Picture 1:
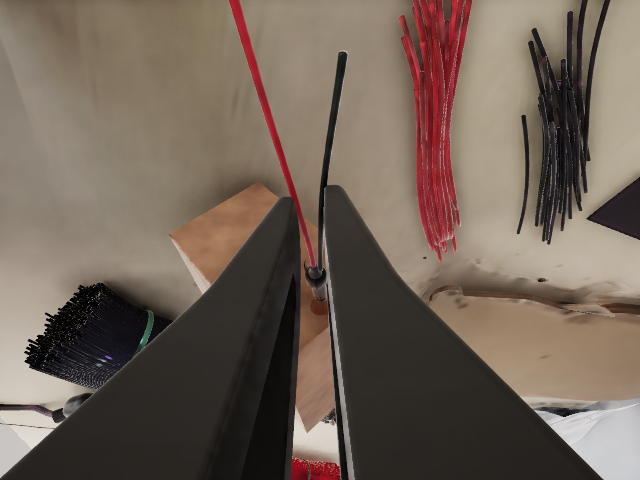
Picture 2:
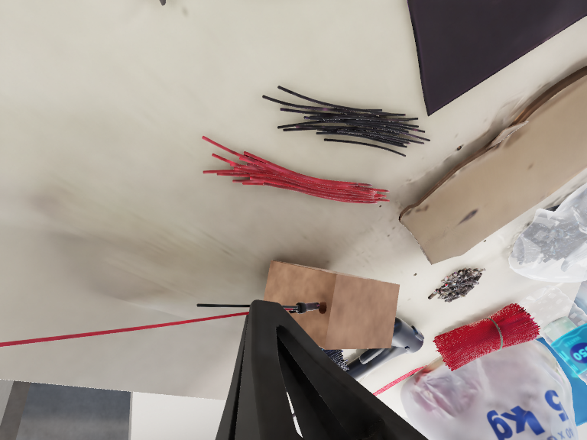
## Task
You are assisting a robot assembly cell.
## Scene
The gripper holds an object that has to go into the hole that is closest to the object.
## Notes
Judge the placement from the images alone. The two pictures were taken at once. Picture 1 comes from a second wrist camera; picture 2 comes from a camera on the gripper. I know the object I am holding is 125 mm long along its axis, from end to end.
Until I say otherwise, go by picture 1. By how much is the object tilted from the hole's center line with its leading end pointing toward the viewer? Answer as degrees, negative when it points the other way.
-10
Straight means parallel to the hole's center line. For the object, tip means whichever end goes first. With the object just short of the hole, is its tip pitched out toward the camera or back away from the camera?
Back away from the camera
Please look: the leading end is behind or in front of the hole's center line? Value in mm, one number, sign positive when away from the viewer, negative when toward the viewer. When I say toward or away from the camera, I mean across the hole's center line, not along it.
0.9
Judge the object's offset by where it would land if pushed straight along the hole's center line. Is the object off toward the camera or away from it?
away
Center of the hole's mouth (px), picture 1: (322, 305)
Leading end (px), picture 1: (321, 297)
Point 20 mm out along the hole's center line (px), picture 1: (314, 261)
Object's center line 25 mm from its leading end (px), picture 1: (311, 252)
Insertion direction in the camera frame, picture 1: [0.10, 0.67, 0.74]
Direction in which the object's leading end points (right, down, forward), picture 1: [0.09, 0.53, 0.84]
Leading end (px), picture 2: (318, 305)
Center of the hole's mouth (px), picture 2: (322, 307)
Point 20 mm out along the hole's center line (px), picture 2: (293, 304)
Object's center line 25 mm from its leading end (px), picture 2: (283, 309)
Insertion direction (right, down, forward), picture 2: [0.79, 0.22, 0.57]
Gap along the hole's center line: 2.8 mm
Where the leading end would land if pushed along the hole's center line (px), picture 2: (322, 305)
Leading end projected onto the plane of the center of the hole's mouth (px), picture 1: (322, 302)
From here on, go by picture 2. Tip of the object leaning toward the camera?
No
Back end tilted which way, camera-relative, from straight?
Toward the camera.
